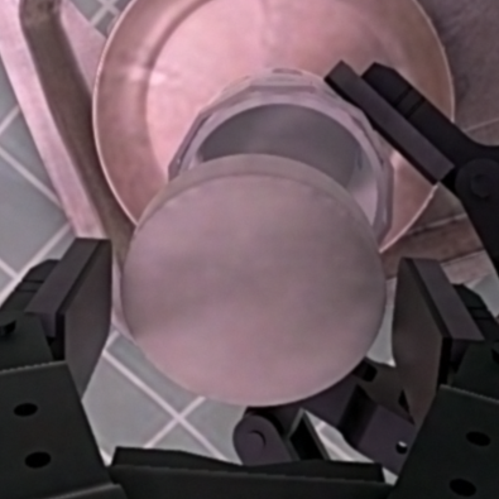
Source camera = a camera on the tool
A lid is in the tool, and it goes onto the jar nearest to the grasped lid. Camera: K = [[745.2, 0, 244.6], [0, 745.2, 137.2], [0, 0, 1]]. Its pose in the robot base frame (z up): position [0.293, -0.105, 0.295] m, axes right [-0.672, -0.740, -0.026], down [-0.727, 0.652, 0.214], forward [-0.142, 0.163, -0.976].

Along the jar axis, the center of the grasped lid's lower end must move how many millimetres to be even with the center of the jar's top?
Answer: 7.0 mm
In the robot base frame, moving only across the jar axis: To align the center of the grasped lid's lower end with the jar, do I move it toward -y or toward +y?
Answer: -y
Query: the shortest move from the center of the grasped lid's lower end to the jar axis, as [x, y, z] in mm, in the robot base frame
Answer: [8.2, -12.8, 0.0]
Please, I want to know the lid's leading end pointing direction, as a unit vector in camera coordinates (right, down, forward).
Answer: [0.04, -0.35, 0.94]
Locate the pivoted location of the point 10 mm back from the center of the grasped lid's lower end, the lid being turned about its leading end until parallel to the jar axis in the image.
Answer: (261, 294)
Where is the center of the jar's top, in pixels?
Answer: (280, 198)
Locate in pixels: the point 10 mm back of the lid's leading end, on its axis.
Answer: (261, 300)
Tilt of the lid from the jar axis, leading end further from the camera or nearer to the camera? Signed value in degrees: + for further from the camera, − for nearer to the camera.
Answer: -8
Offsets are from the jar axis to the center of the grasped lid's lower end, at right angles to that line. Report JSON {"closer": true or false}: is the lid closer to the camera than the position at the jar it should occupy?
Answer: {"closer": false}
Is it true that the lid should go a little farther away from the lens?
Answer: No
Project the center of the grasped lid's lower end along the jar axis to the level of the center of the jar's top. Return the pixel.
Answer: (262, 262)
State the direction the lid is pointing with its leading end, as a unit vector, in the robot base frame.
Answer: [0.09, -0.10, -0.99]
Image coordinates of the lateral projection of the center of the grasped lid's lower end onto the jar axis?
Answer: (281, 208)
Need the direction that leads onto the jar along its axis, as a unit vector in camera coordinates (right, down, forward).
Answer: [0.03, -0.21, 0.98]
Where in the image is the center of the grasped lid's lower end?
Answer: (261, 274)
